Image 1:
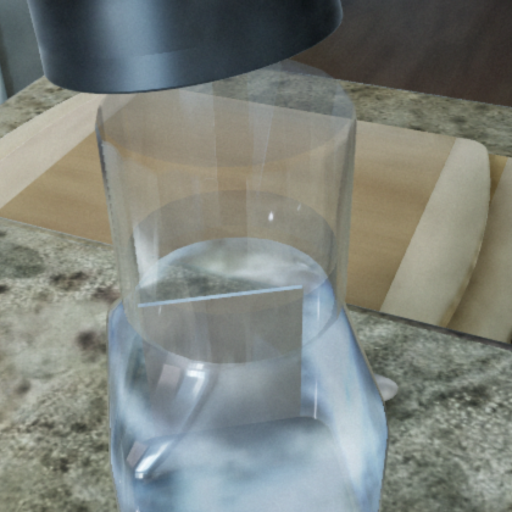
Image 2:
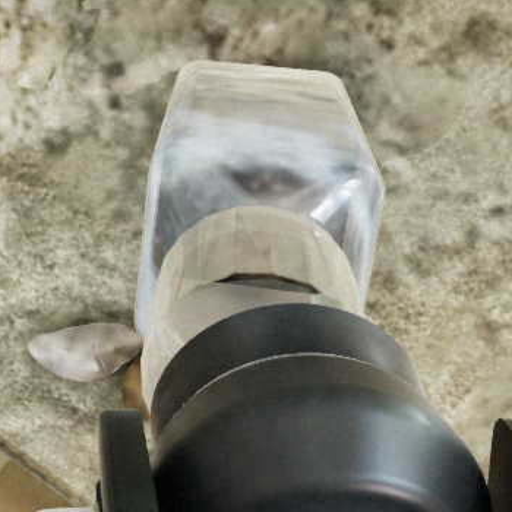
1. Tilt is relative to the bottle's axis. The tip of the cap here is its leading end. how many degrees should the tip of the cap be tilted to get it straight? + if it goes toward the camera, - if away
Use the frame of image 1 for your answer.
-7°

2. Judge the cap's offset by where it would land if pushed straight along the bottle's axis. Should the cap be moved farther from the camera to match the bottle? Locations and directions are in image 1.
Yes

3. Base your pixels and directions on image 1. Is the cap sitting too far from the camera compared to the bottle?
No

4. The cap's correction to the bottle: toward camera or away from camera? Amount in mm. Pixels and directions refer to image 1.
Away from camera, 1.0 mm.

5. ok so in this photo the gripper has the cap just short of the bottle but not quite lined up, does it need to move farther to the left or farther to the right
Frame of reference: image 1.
farther to the right

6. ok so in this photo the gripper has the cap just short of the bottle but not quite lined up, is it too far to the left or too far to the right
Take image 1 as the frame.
too far to the left

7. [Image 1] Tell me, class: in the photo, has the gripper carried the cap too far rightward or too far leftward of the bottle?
It has carried it too far leftward.

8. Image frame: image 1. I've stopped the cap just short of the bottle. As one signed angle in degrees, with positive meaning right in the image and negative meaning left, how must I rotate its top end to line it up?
9°
